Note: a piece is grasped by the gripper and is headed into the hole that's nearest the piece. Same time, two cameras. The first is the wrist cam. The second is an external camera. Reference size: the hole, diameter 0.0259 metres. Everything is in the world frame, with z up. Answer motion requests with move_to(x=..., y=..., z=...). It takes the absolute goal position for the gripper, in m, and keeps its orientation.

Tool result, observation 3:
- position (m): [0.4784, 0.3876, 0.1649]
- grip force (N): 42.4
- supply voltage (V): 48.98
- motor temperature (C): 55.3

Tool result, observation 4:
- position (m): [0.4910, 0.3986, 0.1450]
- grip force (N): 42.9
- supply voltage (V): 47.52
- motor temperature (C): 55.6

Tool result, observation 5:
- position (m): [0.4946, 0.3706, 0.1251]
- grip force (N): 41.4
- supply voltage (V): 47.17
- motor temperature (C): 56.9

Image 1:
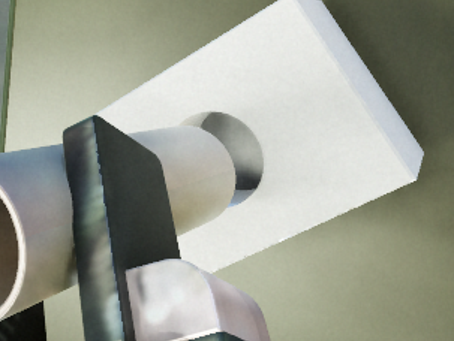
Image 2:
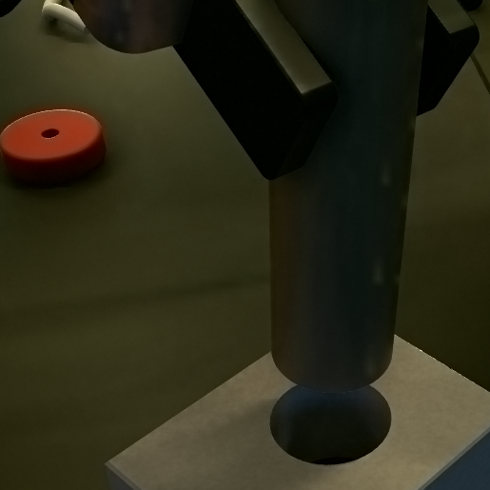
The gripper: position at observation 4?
[0.4910, 0.3986, 0.1450]
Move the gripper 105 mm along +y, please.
move_to(x=0.4946, y=0.4756, z=0.1251)
